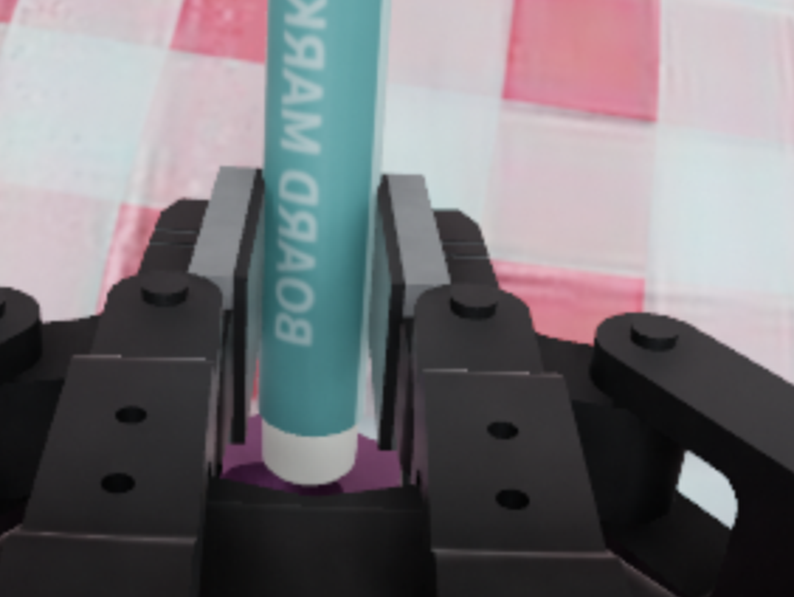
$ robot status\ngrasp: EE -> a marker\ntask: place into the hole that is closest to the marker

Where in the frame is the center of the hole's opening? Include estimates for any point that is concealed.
[282, 485]

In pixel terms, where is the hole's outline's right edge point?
[344, 493]

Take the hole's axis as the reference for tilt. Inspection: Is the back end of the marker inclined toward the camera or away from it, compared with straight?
The back end is inclined 14° toward the camera.

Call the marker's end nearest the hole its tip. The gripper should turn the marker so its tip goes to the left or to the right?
So the tip goes to the left.

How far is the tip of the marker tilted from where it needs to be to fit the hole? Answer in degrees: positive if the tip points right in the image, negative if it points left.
+4°

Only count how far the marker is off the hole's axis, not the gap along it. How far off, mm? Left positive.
-3 mm

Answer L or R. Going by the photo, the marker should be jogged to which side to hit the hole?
L

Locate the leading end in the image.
[308, 461]

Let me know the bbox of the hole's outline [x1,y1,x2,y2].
[221, 462, 344, 511]

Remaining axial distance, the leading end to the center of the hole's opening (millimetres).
3 mm

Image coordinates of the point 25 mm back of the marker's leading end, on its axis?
[315, 316]

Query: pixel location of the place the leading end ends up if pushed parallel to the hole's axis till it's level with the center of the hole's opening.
[306, 481]

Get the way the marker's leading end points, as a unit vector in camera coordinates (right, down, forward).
[-0.04, 0.94, 0.33]

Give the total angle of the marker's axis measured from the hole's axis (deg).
15
